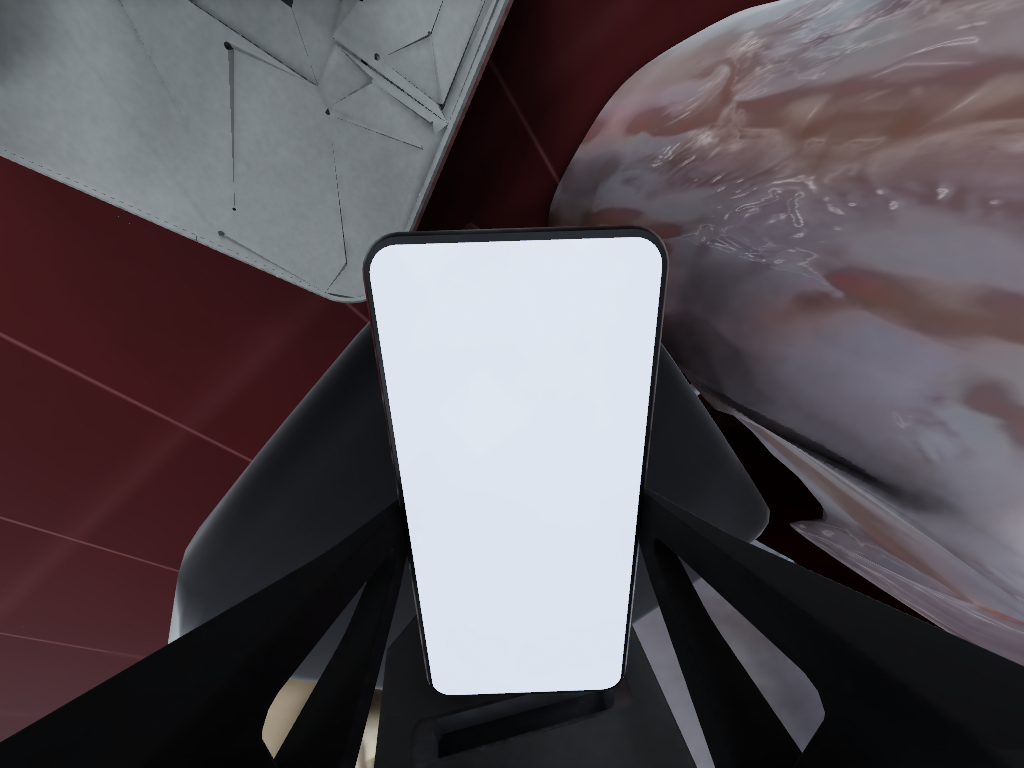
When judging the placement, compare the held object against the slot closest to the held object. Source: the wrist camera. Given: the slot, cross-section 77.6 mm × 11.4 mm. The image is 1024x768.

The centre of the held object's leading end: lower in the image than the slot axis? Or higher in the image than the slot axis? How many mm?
2.4 mm higher
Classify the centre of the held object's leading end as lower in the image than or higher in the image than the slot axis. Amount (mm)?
2.4 mm higher
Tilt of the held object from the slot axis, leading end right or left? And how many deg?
1° right
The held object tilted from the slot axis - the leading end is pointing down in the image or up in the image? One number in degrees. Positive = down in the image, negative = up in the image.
13
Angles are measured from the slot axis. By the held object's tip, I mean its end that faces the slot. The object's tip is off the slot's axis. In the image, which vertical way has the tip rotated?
Down
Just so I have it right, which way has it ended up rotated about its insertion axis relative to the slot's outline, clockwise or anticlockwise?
Clockwise
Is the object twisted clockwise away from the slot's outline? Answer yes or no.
Yes
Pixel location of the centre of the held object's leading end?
(526, 684)
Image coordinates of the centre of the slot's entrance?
(525, 713)
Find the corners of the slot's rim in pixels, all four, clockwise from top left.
(432, 720), (605, 673), (617, 706), (431, 760)
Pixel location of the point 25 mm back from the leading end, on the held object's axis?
(525, 638)
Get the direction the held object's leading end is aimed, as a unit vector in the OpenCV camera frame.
[0.03, 0.95, 0.30]
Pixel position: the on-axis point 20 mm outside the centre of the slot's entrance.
(526, 695)
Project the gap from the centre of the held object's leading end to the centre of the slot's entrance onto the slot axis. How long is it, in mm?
Can't tell exactly when looking along the axis: probably 18 to 38 mm. A side view would help.
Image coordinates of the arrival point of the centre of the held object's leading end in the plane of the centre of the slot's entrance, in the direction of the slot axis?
(525, 705)
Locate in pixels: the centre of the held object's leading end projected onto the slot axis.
(526, 692)
